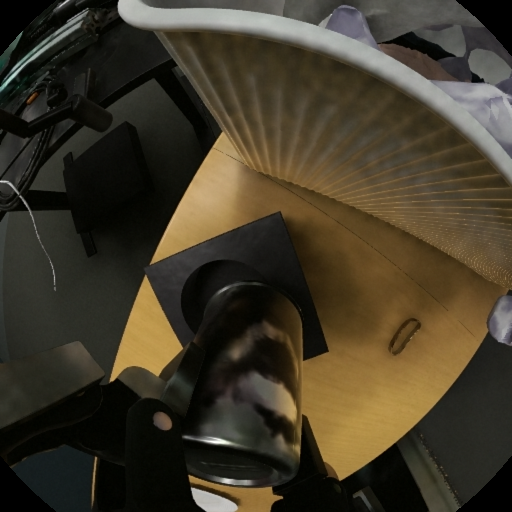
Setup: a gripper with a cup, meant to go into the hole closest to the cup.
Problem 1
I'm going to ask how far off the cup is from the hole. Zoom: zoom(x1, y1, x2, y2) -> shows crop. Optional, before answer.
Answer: zoom(80, 212, 380, 512)
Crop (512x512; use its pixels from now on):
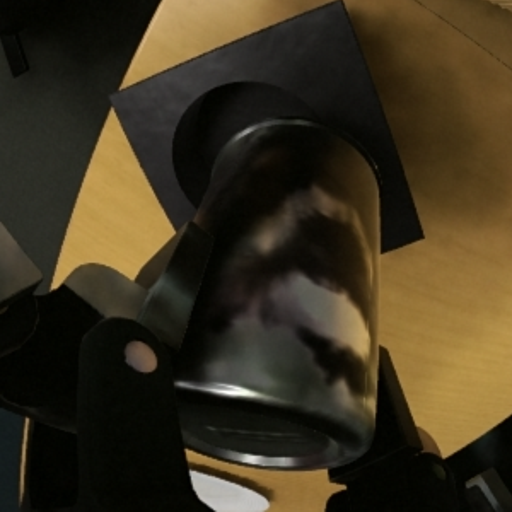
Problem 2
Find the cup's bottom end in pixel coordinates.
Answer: [295, 196]
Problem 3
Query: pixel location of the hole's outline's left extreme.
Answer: [170, 144]
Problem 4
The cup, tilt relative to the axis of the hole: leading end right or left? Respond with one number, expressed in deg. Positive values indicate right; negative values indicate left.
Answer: 3
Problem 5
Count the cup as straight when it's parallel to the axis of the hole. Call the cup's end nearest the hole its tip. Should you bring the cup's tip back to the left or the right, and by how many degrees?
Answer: The left, 3°
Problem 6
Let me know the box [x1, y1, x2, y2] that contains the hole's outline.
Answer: [171, 81, 335, 236]
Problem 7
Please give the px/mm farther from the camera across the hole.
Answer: 2.3
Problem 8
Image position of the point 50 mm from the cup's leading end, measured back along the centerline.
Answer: [274, 299]
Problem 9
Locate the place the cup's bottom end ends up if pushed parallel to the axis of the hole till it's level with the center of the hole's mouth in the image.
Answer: [296, 187]
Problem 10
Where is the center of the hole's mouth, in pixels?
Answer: [251, 165]
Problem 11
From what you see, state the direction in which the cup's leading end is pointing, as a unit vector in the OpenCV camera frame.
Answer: [0.10, -0.28, 0.96]
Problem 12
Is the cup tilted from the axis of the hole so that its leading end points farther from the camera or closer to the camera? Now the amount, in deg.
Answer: closer, 7 degrees
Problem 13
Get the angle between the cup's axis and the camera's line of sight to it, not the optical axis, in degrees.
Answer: 35 degrees
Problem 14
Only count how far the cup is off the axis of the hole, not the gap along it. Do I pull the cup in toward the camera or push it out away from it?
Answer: Pull it in toward the camera, 5.1 mm.
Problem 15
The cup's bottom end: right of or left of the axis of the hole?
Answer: right
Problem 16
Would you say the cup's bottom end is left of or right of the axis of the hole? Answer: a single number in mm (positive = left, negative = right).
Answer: -18.7
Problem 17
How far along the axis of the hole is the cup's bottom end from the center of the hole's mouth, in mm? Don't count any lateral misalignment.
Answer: 8.3 mm
